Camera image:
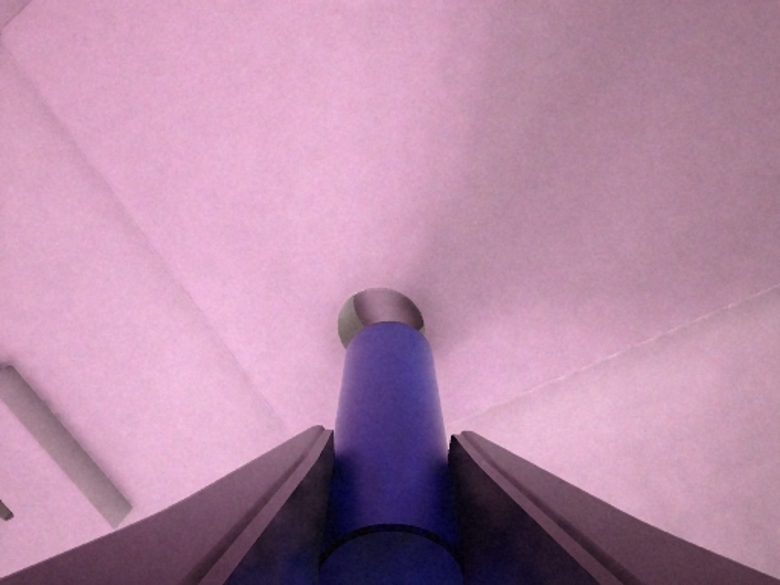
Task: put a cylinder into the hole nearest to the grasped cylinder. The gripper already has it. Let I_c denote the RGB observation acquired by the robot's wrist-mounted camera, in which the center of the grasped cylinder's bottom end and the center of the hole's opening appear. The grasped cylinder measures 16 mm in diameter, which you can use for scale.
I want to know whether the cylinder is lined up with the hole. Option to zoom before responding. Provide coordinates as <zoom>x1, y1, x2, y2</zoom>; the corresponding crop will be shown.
<zoom>90, 105, 570, 585</zoom>
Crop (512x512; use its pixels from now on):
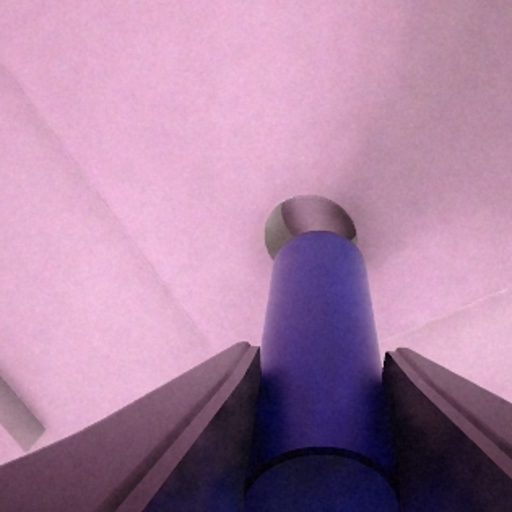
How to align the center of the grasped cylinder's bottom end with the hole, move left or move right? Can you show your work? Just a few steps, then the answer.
Leading end at (319, 271), hole at (310, 239)
Gap along the axis ≈ 7.4 mm
Pushed straight in, it lands at (326, 252)
Its miss has a component of 19.6 px right
Scale that way ≈ 5.54 px/mm
Offset = 19.6 / 5.54 = 3.5 mm
Final answer: Left
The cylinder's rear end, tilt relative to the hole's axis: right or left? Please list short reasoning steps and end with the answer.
Leading end at (319, 271)
30 mm back along its center line: (320, 386)
If it were straight, that would be at (279, 384)
The difference has a component of 38.6 px right
At about 8.08 px/mm, that's 38.6 / 8.08 = 4.8 mm
Its rear end leans asin(4.8 / 30) = 9° that way, so its leading end points left
Final answer: Right
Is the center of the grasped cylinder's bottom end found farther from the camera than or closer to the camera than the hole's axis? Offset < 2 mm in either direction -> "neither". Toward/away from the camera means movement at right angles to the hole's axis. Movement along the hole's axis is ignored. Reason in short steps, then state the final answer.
Leading end at (319, 271), hole at (310, 239)
Gap along the axis ≈ 7.4 mm
Pushed straight in, it lands at (326, 252)
Its miss has a component of 6.6 px farther from the camera
Scale that way ≈ 4.94 px/mm
Offset = 6.6 / 4.94 = 1.3 mm
Final answer: neither
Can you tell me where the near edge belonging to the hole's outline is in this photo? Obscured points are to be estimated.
(325, 198)
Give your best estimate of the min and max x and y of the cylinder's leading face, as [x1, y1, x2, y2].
[272, 228, 366, 312]
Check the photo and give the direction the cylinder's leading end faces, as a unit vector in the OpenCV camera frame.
[-0.01, -0.36, 0.93]
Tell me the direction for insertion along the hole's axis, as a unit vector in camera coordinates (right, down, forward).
[0.16, -0.36, 0.92]
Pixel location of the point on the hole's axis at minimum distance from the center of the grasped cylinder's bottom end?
(302, 257)
